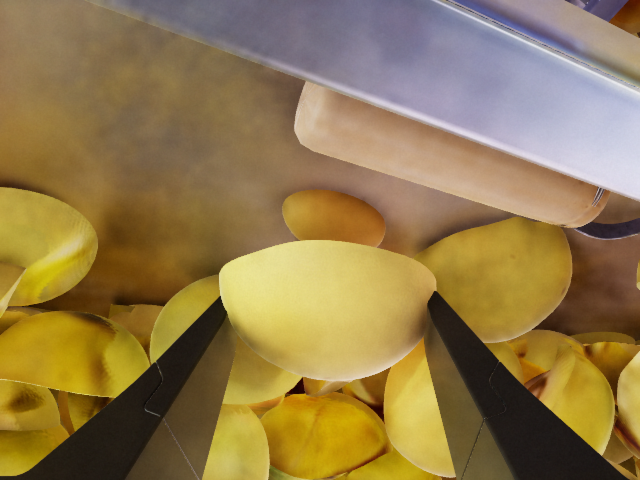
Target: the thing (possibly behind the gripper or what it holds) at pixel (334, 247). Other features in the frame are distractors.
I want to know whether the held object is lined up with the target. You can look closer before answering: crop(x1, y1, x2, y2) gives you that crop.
crop(140, 90, 520, 470)
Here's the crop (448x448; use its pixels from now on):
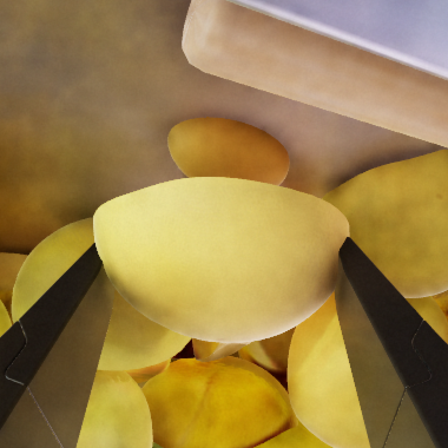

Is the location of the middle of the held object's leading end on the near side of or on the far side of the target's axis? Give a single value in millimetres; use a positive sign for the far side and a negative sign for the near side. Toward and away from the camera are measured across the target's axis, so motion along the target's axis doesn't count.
-8.1

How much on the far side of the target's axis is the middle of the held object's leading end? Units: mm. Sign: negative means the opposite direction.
-8.1

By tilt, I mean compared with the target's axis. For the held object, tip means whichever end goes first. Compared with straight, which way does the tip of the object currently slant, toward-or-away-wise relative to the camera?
Toward the camera

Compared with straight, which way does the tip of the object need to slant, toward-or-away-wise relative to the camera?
Away from the camera

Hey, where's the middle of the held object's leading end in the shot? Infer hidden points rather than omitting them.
[223, 229]

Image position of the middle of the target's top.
[229, 185]

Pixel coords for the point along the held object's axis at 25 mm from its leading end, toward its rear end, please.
[226, 323]

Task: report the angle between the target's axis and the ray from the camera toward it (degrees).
55°

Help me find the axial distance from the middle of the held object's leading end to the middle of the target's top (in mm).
20.2 mm

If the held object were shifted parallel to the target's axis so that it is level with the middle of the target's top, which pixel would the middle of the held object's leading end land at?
[223, 169]

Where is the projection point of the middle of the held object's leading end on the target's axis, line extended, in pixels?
[230, 244]
